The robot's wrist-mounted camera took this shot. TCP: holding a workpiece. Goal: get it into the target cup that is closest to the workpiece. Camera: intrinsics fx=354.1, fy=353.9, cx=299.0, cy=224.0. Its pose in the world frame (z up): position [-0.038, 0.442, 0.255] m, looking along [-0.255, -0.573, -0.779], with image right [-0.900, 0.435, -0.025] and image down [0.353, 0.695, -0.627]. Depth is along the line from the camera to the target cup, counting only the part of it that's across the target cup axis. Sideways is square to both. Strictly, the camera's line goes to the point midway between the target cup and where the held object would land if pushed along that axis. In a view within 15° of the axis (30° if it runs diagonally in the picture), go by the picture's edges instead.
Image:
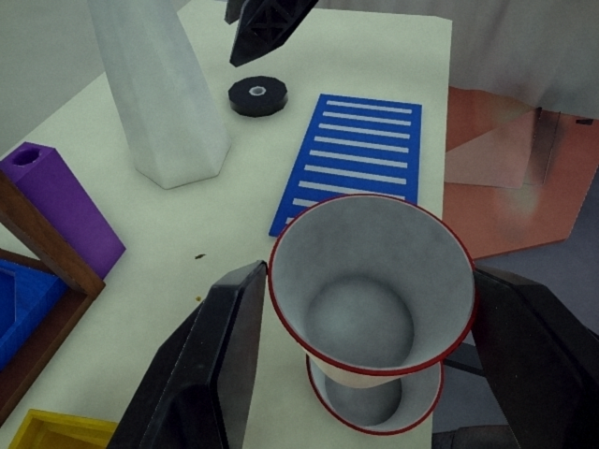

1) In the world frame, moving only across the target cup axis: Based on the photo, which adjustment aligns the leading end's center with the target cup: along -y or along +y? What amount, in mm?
+y, 5.9 mm
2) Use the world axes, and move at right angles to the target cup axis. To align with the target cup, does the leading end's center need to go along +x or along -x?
-x
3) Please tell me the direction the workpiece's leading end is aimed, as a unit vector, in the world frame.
[-0.03, 0.00, -1.00]
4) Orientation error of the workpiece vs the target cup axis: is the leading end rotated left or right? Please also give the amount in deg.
Right, 1°
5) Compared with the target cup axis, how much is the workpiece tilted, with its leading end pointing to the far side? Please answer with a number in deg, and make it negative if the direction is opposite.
1
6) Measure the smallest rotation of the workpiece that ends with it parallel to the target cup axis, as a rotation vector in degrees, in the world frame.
[0, -2, 0]
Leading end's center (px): (356, 338)
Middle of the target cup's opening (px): (373, 357)
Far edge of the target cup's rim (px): (390, 304)
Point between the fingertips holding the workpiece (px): (365, 263)
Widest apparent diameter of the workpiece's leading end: 99 px
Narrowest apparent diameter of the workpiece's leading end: 91 px
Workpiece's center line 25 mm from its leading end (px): (362, 309)
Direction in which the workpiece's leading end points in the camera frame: [0.06, 0.62, 0.78]
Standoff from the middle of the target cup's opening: 13.9 mm
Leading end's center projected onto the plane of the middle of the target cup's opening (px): (353, 351)
